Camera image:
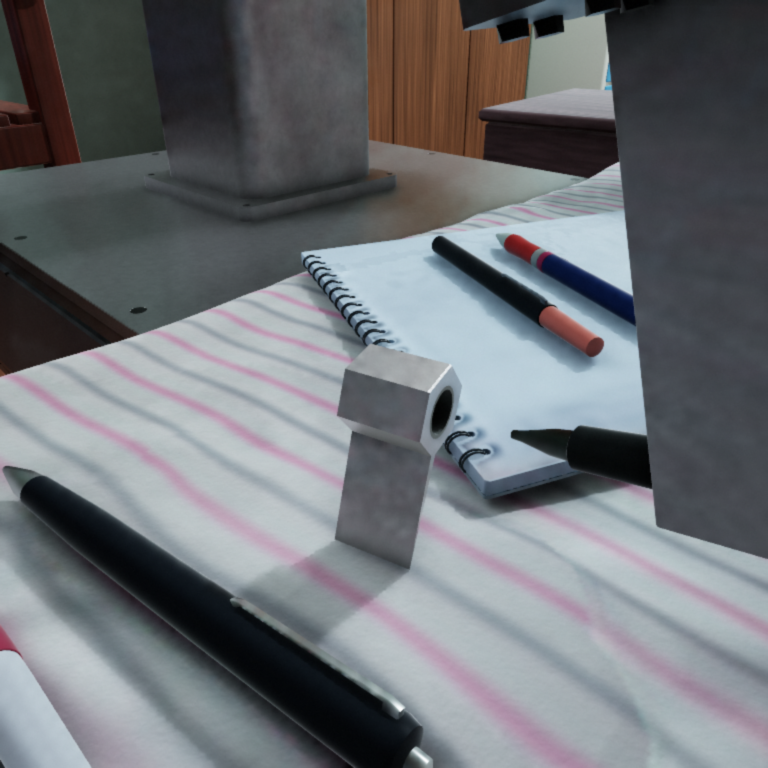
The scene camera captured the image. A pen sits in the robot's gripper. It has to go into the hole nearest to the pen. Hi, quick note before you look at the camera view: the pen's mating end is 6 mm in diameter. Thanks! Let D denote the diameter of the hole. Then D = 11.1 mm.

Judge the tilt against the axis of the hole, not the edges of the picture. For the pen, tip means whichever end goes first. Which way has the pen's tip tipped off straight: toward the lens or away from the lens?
Away from the lens, by 20°.
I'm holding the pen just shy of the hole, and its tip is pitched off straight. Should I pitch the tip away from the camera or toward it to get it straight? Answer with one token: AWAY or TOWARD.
TOWARD
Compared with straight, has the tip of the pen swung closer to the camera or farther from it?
farther
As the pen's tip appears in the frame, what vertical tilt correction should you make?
Tip tilted up
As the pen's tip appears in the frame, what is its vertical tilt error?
Tip tilted down
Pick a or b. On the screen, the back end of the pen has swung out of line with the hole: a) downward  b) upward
b
